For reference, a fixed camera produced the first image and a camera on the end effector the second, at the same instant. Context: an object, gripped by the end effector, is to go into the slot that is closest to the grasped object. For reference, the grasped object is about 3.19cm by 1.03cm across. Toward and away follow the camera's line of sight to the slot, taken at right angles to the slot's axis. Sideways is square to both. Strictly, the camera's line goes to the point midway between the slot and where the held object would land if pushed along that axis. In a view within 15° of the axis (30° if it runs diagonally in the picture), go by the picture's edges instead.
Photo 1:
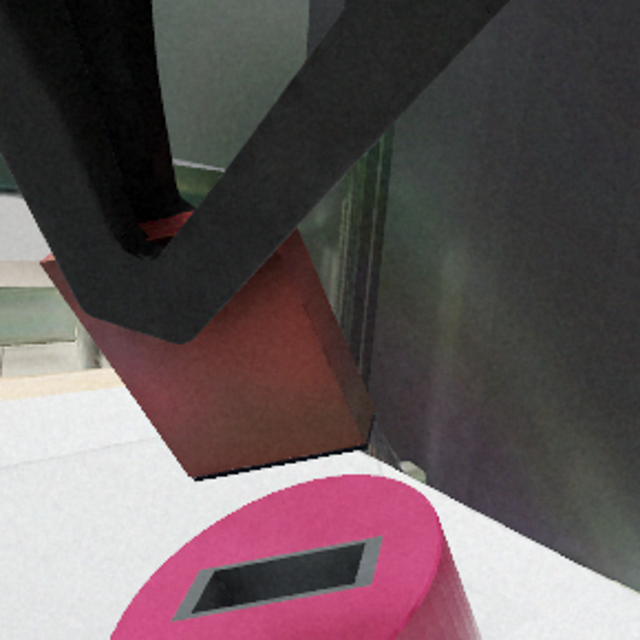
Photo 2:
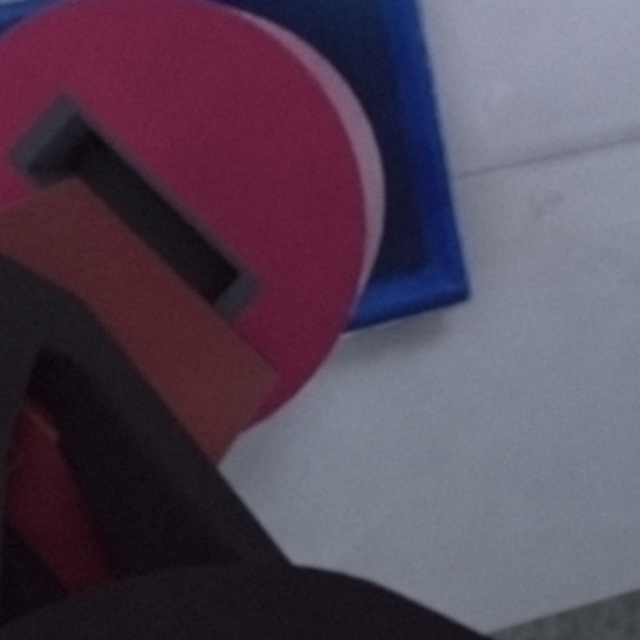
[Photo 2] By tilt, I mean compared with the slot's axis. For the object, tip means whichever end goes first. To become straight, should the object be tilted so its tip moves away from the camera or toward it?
It should be tilted so its tip moves away from the camera.
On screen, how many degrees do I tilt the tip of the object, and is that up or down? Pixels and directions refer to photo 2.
2°, down
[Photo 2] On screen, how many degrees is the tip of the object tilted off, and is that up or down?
2°, up
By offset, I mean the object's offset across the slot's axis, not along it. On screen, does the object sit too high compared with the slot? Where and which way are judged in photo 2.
No
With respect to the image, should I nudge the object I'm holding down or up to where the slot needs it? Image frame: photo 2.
up
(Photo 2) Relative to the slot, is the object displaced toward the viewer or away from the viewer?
Toward the viewer
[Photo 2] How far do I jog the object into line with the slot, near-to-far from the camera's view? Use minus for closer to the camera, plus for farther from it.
+6.0 mm
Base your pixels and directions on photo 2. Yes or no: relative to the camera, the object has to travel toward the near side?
No
